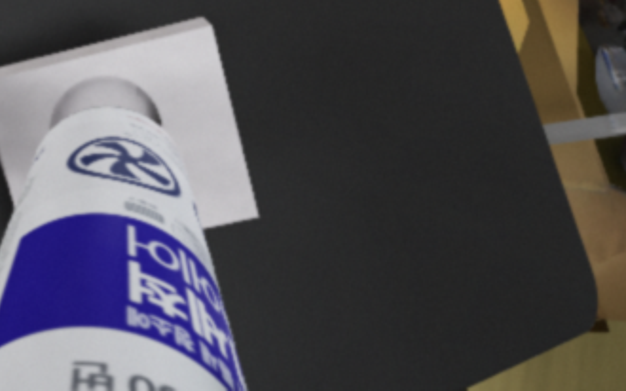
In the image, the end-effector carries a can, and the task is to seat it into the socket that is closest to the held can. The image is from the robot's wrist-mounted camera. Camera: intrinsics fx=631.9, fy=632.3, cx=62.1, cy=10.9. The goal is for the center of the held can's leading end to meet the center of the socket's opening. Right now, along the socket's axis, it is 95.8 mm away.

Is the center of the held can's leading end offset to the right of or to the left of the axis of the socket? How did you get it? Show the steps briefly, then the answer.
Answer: Leading end at (108, 177), socket at (105, 130)
Gap along the axis ≈ 95.8 mm
Pushed straight in, it lands at (110, 111)
Its miss has a component of 4.3 px right
Scale that way ≈ 1.84 px/mm
Offset = 4.3 / 1.84 = 2.3 mm
=> Right
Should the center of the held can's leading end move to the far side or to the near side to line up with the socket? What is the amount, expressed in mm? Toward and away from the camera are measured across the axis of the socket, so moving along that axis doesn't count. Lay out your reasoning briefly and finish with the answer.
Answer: Leading end at (108, 177), socket at (105, 130)
Gap along the axis ≈ 95.8 mm
Pushed straight in, it lands at (110, 111)
Its miss has a component of 20.0 px to the near side
Scale that way ≈ 1.78 px/mm
Offset = 20.0 / 1.78 = 11.2 mm
=> 11.2 mm to the far side
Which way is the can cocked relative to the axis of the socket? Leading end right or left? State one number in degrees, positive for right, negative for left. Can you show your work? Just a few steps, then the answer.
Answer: Leading end at (108, 177)
50 mm back along its center line: (105, 238)
If it were straight, that would be at (106, 236)
The difference has a component of 0.7 px left
At about 3.17 px/mm, that's 0.7 / 3.17 = 0.2 mm
Its back end leans asin(0.2 / 50) = 0° that way
=> 0
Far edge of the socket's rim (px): (103, 184)
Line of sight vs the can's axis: 22°
